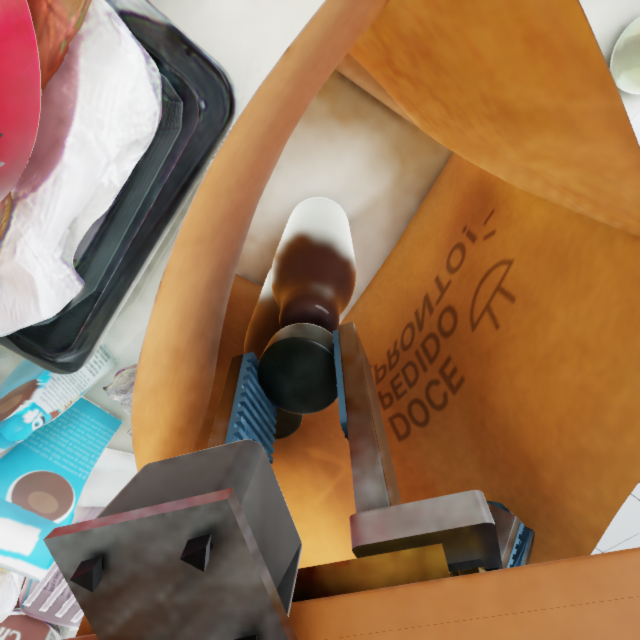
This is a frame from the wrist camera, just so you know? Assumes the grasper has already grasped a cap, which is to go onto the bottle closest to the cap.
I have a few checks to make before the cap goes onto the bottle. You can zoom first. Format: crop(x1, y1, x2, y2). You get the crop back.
crop(240, 280, 400, 440)
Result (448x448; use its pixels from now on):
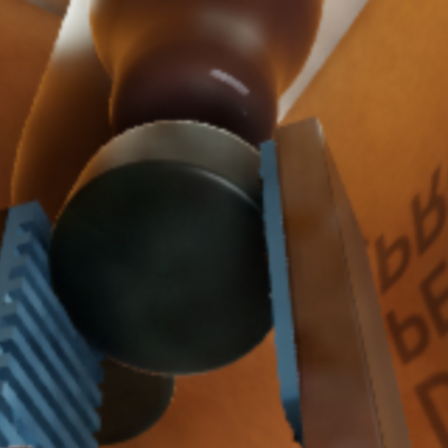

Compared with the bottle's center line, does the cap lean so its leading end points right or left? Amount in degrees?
right, 6°

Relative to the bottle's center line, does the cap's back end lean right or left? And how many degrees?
left, 6°

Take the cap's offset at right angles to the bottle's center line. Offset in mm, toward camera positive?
-3.2 mm

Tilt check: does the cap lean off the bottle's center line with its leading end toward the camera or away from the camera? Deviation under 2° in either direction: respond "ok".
away

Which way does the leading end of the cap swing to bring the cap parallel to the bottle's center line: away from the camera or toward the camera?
toward
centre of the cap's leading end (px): (182, 222)
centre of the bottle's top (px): (191, 140)
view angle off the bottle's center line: 30°
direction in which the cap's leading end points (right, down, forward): [0.11, -0.36, 0.93]
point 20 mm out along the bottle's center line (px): (185, 212)
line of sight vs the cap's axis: 28°
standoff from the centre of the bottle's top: 17.8 mm
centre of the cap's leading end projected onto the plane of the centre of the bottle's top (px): (188, 158)
